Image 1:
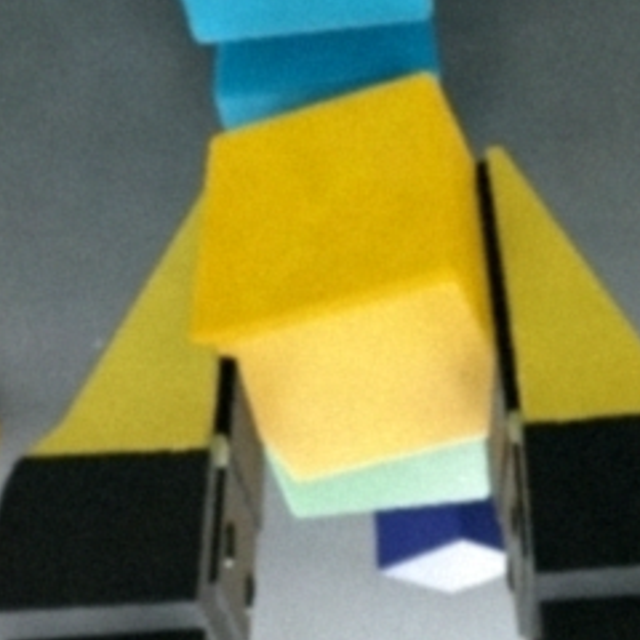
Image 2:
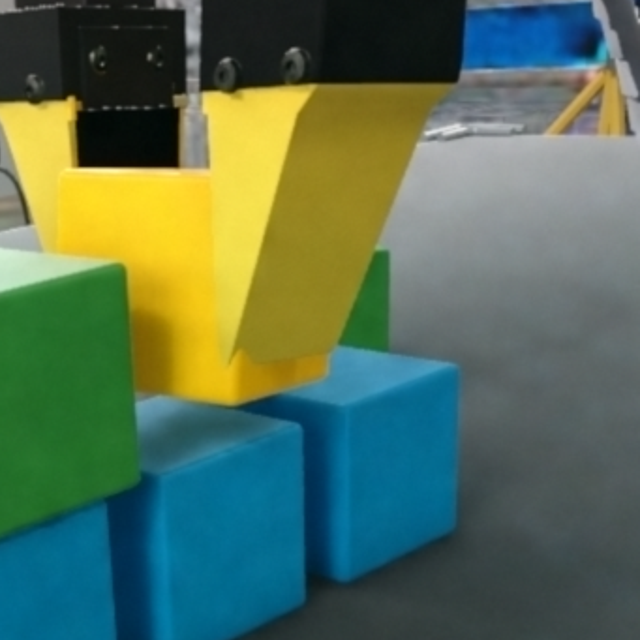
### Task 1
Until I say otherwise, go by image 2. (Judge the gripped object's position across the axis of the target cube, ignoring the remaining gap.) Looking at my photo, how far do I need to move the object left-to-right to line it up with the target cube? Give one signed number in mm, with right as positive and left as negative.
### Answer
-5.0 mm
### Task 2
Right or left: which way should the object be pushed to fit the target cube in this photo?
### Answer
It should be pushed to the left.
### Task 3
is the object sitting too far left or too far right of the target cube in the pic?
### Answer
too far right
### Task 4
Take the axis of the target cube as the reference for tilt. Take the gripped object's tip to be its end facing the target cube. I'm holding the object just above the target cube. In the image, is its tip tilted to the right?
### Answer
No
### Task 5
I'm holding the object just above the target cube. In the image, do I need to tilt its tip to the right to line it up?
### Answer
Yes
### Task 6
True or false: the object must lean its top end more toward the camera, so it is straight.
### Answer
True
